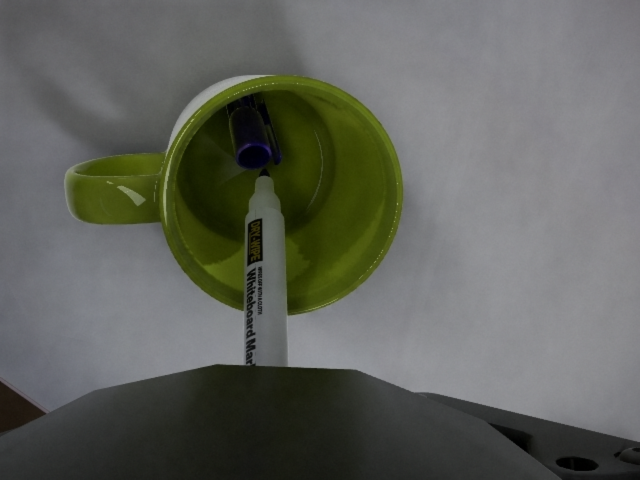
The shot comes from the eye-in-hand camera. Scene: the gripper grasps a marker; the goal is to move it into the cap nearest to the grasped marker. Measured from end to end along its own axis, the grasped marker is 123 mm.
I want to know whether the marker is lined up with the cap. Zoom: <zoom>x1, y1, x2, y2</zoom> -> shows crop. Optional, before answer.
<zoom>210, 130, 310, 230</zoom>
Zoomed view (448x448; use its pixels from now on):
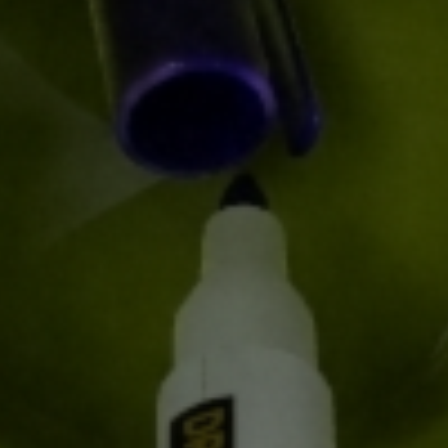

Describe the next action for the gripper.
Tilt the marker's tail end 8.9 degrees right and 3.7 degrees farther from the camera, pivoting on its leading end. Shift the marker 3 mm left. Then slide it straight in.
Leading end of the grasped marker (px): (243, 177)
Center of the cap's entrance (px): (196, 122)
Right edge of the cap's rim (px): (264, 106)
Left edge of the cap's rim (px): (127, 137)
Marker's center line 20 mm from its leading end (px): (244, 333)
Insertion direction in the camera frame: [-0.23, -0.78, 0.59]
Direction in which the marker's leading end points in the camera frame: [-0.07, -0.77, 0.64]
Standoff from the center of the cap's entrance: 8 mm
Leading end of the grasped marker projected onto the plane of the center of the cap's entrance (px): (229, 117)
